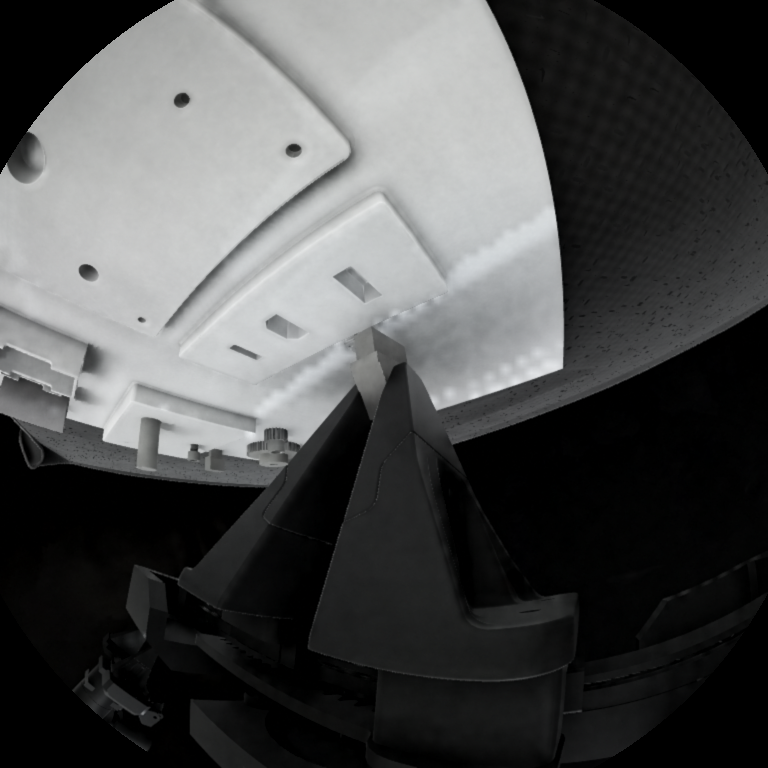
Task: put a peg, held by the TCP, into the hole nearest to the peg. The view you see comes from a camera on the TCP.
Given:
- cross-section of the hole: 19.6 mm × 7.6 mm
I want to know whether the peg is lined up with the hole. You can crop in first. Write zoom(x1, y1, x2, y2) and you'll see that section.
zoom(270, 210, 450, 390)
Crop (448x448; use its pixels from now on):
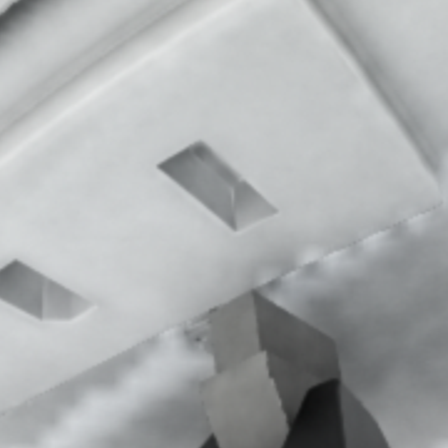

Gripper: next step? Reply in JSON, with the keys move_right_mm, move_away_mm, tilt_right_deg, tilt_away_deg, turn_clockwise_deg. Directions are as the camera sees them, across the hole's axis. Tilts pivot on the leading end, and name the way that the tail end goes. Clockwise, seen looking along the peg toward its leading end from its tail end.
{"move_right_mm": -4.8, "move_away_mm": -3.5, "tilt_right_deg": 0, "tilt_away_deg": -1, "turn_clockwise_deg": 5}

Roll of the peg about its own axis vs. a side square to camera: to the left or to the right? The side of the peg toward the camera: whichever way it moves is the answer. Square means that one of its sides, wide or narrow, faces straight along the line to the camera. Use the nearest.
left

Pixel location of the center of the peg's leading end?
[275, 327]

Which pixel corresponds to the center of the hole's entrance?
[220, 190]

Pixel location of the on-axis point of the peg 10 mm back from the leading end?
[286, 396]

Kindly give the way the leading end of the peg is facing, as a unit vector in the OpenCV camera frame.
[-0.14, -0.92, 0.38]

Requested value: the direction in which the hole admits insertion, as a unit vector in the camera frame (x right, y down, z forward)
[-0.13, -0.91, 0.40]

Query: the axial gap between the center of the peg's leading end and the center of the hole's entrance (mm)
21.7 mm

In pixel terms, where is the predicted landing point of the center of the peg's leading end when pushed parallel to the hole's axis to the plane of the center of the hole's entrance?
[256, 201]

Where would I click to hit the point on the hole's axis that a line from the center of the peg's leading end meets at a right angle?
[235, 317]
